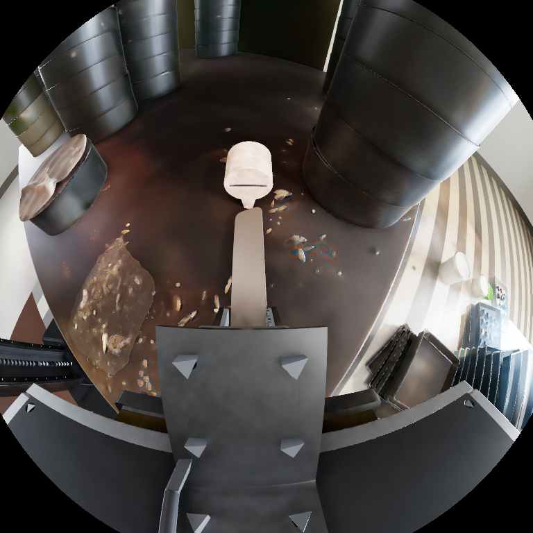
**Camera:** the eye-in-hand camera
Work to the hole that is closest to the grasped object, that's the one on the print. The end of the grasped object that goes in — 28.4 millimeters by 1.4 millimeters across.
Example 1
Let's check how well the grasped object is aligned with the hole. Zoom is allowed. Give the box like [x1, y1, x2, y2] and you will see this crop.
[160, 140, 340, 320]
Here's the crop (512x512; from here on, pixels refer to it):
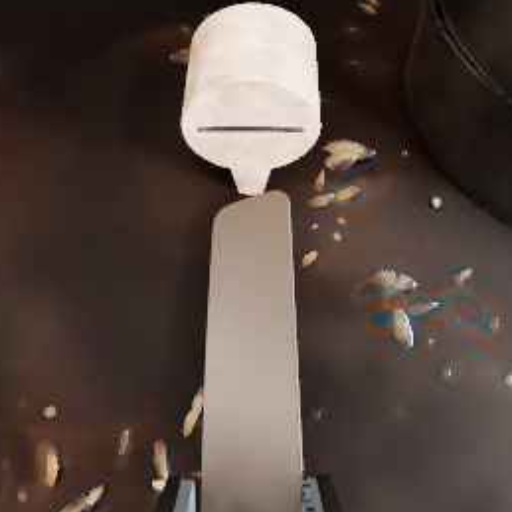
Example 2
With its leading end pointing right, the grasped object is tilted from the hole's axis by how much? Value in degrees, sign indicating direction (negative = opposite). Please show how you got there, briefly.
Leading end at (250, 198)
50 mm back along its center line: (249, 324)
If it were straight, that would be at (249, 333)
The difference has a component of 0.3 px right
At about 3.34 px/mm, that's 0.3 / 3.34 = 0.1 mm
Its tail end leans asin(0.1 / 50) = 0° that way
Answer: 0
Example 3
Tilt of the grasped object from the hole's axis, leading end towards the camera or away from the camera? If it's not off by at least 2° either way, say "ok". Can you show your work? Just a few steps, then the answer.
If it were straight, the grasped object would be seen about 55° from end-on
It's seen about 48° from end-on
Its tail end leans 55 - 48 = 7° towards the camera, so its leading end points away from the camera
Answer: Away
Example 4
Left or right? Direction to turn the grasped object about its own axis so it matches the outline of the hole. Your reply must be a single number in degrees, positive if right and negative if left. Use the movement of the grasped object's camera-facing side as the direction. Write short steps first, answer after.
Across its leading end, its midline runs from (221, 207) to (280, 188)
Matched to the hole, that would run from (218, 198) to (283, 198)
So it's rolled about 26° left
Answer: +26
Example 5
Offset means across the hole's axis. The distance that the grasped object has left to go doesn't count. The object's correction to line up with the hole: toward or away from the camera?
Toward
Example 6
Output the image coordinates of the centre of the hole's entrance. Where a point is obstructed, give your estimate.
(250, 129)
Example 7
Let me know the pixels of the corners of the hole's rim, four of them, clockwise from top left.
(206, 127), (295, 127), (294, 131), (206, 131)
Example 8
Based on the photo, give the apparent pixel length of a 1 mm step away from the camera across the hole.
2.0
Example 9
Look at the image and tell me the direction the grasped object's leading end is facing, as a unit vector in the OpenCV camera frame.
[-0.04, -0.89, 0.45]
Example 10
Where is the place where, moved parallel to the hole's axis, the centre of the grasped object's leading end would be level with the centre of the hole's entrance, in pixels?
(251, 162)
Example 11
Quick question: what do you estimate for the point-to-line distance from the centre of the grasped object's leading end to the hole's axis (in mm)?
17.9 mm
